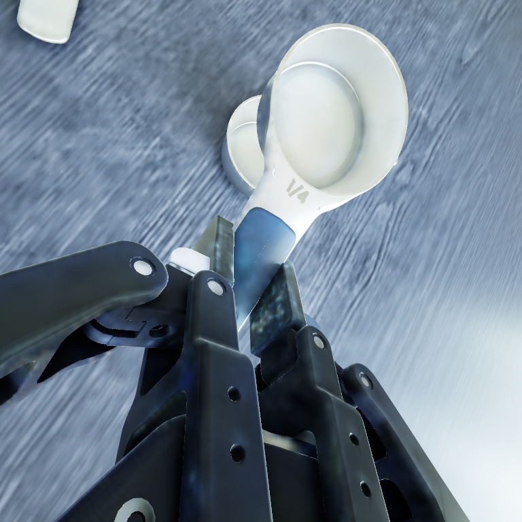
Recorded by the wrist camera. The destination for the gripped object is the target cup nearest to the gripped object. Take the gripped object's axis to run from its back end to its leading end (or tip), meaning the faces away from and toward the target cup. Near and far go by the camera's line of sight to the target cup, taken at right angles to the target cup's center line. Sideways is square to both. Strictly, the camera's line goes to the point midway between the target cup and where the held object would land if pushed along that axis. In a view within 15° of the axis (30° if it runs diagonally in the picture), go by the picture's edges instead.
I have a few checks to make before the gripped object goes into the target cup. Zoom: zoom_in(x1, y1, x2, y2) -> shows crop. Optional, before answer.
zoom_in(100, 10, 410, 320)
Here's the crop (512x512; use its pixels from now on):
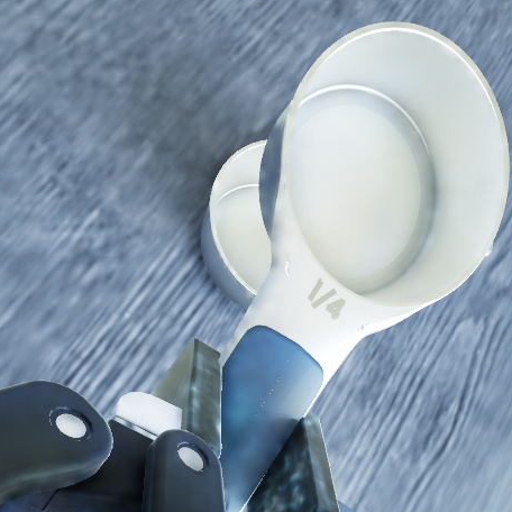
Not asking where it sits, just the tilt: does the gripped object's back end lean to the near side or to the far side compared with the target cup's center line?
near side
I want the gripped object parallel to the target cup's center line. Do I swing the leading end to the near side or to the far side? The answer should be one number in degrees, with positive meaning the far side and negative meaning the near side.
-11
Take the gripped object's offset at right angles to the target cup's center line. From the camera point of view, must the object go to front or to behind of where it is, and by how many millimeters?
To behind, 18.1 mm
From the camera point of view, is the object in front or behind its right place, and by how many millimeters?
In front, 18.1 mm
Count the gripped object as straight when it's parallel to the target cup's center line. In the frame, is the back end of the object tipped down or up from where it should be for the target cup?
down
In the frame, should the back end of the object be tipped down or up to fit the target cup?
up
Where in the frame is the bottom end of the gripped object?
(351, 195)
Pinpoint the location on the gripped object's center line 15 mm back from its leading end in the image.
(381, 184)
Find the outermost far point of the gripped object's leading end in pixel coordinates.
(422, 137)
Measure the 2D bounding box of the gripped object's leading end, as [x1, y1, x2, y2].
[256, 83, 434, 298]
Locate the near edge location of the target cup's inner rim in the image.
(236, 272)
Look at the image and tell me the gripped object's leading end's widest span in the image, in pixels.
215
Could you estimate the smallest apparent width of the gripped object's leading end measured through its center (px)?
177
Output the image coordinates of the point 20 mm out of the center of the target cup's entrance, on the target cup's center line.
(316, 202)
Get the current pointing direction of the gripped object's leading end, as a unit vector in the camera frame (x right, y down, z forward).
[-0.34, -0.21, 0.92]
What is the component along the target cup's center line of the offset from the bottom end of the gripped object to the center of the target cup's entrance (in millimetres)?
57.5
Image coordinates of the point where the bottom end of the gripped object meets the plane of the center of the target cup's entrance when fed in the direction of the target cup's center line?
(269, 262)
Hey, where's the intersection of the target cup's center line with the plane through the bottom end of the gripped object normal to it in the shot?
(379, 144)
